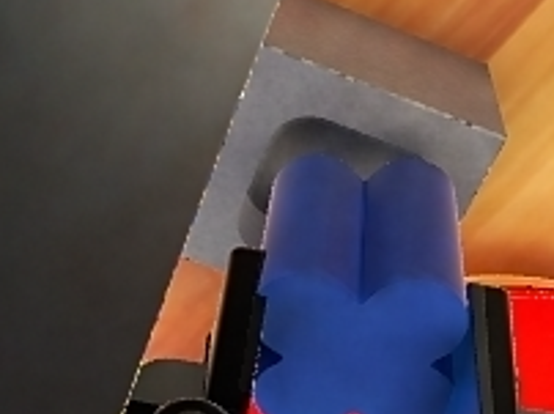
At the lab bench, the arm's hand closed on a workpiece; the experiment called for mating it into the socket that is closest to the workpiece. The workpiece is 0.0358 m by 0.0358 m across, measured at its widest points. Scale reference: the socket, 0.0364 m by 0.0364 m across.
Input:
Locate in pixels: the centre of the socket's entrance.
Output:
[335, 206]
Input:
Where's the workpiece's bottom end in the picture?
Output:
[362, 233]
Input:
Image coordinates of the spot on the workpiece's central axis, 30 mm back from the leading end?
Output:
[358, 328]
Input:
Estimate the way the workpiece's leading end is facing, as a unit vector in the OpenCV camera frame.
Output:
[0.03, -0.48, 0.87]
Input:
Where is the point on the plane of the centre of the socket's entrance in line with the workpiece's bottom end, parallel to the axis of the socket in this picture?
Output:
[362, 204]
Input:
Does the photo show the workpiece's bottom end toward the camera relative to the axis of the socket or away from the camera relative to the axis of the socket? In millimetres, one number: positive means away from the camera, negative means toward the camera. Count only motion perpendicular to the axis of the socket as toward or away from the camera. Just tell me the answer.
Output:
-0.7
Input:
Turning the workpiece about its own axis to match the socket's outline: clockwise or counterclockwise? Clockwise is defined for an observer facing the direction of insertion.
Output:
Clockwise
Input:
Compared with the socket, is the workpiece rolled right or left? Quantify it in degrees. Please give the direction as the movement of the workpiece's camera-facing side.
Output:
Left, 21°
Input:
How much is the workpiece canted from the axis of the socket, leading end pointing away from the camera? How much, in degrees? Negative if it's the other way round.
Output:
-1
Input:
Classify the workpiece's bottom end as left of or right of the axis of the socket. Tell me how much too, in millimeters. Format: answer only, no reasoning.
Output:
Right, 5.7 mm
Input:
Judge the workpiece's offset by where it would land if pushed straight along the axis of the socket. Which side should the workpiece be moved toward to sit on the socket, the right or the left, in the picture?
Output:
left
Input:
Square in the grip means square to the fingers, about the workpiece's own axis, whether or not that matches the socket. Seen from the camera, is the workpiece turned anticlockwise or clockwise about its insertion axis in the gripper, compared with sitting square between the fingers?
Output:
Anticlockwise
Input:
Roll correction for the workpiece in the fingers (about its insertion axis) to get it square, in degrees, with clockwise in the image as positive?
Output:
8°
